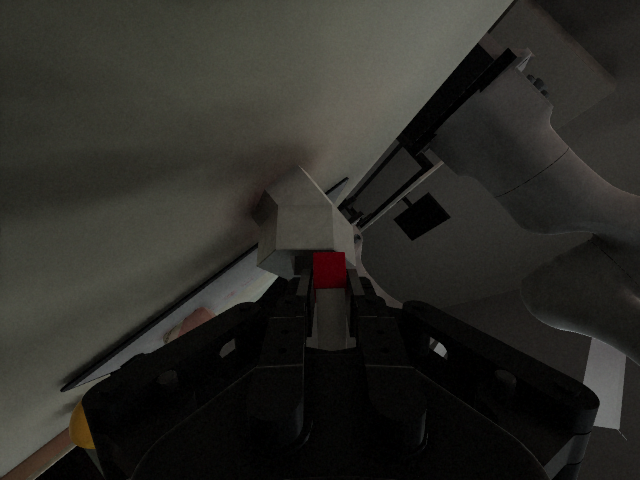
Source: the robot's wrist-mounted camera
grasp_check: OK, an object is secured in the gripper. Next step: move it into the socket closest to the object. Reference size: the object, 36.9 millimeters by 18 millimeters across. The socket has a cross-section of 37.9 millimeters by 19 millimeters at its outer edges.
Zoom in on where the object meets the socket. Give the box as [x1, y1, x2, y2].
[230, 220, 390, 380]
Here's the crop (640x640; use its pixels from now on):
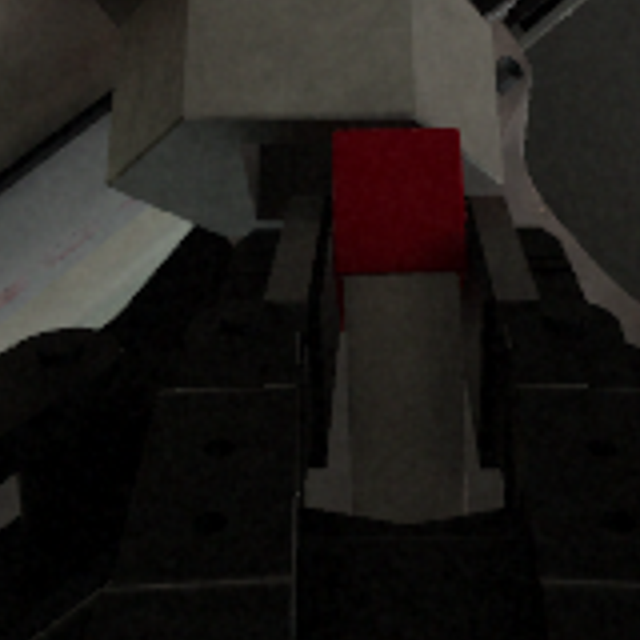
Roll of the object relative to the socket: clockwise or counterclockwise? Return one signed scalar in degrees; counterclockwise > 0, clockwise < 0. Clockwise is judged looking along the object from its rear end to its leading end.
1
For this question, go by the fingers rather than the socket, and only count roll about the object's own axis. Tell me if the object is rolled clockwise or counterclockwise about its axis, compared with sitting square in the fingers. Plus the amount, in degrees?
Clockwise, 1°
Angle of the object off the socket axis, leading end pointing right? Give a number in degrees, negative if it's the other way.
0
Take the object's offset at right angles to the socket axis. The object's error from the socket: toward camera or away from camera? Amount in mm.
Toward camera, 13.3 mm.
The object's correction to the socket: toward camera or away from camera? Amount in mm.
Away from camera, 13.3 mm.
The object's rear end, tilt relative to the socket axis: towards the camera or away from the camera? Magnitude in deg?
Towards, 1°
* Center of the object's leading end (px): (393, 174)
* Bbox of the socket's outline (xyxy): [238, 143, 364, 220]
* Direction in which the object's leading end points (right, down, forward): [-0.02, -0.90, 0.43]
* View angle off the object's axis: 69°
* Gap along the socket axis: 2.9 mm
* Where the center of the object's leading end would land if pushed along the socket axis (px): (392, 156)
